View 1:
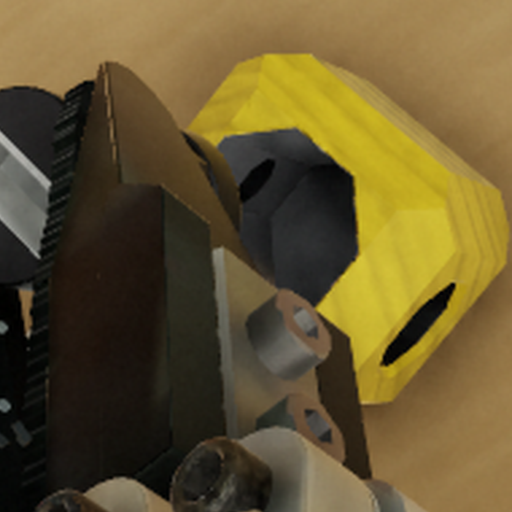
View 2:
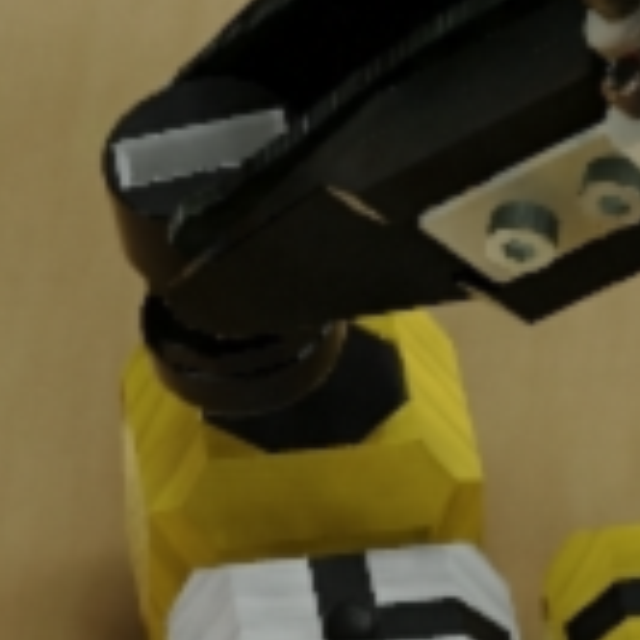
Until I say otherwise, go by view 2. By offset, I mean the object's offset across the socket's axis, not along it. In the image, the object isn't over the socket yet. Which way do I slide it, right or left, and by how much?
Right, 4.2 mm
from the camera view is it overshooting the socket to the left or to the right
to the left
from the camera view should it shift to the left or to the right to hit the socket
to the right
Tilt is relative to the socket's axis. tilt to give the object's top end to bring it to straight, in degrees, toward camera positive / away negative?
-6°
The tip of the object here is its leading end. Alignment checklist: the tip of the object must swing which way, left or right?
left
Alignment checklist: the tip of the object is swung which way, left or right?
right
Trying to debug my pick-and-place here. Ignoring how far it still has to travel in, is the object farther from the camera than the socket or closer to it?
Closer
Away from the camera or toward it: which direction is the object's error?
Toward the camera.
